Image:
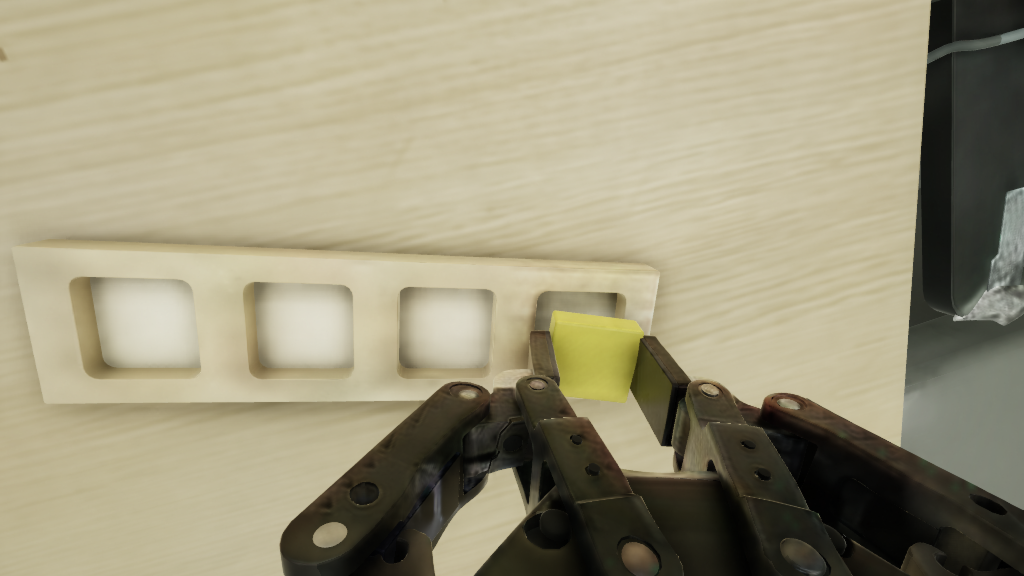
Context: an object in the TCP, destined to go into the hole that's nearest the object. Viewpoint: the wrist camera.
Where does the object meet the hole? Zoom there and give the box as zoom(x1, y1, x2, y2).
zoom(520, 260, 720, 460)
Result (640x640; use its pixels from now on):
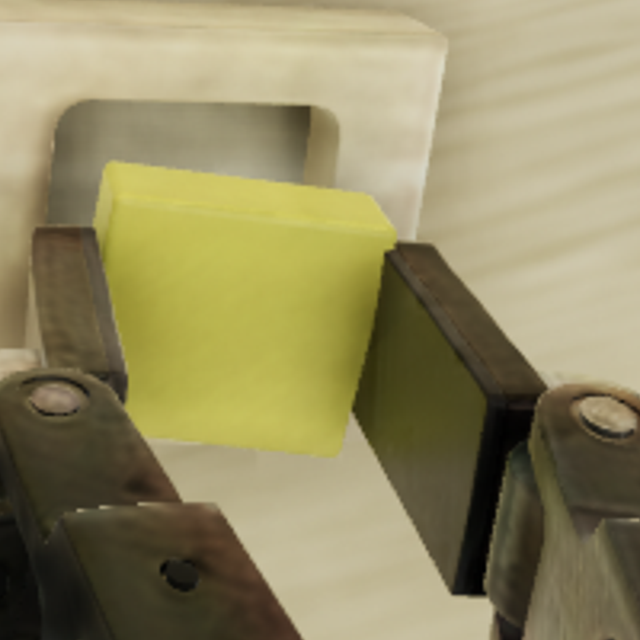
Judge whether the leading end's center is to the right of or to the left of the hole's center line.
right
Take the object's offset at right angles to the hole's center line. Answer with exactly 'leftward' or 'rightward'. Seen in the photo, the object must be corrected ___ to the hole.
leftward
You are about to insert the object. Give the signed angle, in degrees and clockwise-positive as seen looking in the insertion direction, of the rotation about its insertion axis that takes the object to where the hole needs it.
-4°
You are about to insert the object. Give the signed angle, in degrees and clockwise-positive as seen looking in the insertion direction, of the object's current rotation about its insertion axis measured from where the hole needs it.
+4°
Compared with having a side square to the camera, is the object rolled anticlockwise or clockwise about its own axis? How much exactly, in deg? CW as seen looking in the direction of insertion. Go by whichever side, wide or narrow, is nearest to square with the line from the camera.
31° clockwise
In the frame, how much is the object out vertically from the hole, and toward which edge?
3 mm, toward the bottom edge
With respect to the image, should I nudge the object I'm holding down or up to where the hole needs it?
up
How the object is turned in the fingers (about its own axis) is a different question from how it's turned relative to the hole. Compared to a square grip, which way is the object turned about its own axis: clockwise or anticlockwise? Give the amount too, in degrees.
6° clockwise
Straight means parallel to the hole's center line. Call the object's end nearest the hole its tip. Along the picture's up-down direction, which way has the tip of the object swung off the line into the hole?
Upward
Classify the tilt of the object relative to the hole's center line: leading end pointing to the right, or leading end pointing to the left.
right
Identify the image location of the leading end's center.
[214, 289]
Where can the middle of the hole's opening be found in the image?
[186, 244]
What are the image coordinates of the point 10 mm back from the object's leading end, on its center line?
[230, 329]
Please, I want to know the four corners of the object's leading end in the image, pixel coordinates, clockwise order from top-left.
[104, 157], [373, 191], [317, 412], [61, 382]
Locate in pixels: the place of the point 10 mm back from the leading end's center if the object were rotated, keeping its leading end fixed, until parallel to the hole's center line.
[241, 324]
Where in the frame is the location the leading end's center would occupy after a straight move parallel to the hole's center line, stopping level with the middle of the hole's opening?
[199, 269]
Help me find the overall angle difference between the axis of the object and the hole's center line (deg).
8
